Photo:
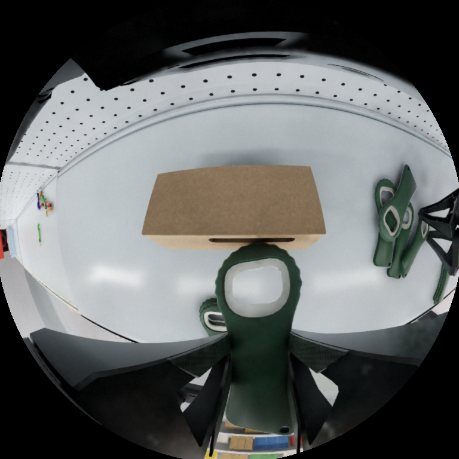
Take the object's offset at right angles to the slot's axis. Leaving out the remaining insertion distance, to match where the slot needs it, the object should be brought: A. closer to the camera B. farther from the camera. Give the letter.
A

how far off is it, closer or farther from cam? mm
farther, 4.6 mm

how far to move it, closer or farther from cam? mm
closer, 4.6 mm

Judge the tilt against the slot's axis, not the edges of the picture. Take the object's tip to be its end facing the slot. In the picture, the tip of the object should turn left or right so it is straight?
right

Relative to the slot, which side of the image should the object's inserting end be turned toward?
Right

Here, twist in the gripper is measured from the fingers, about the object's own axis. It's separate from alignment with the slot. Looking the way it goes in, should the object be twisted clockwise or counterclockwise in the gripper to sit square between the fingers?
It should be twisted clockwise in the gripper.

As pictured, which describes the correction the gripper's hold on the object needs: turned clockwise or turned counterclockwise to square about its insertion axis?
It needs to be turned clockwise.

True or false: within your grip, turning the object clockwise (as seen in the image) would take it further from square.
False

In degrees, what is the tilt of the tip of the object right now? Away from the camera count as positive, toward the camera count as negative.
+12°

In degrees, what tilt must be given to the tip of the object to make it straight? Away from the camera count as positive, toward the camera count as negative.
-12°

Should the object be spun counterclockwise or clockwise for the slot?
Clockwise

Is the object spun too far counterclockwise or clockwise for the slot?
Counterclockwise

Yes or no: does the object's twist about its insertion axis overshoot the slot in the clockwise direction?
No
